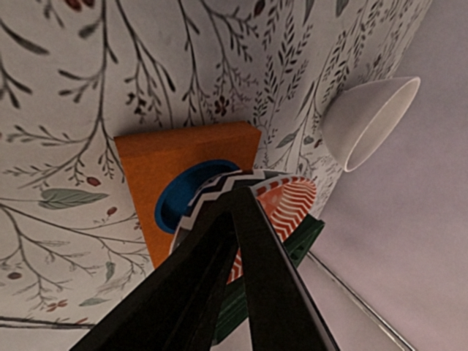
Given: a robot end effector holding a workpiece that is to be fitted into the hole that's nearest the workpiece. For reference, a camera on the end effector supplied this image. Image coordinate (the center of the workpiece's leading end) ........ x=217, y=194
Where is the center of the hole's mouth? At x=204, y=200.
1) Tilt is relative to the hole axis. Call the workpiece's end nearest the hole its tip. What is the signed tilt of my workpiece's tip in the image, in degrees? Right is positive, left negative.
3°

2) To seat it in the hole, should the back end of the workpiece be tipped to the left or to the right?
right
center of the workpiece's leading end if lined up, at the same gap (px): x=206, y=202

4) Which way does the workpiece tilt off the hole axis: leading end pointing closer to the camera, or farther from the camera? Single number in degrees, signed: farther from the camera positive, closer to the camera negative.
0
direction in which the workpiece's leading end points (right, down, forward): [-0.53, -0.61, 0.59]
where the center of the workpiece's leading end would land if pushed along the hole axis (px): x=215, y=192
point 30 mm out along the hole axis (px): x=222, y=225
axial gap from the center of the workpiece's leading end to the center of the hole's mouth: 3 mm
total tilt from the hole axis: 3°
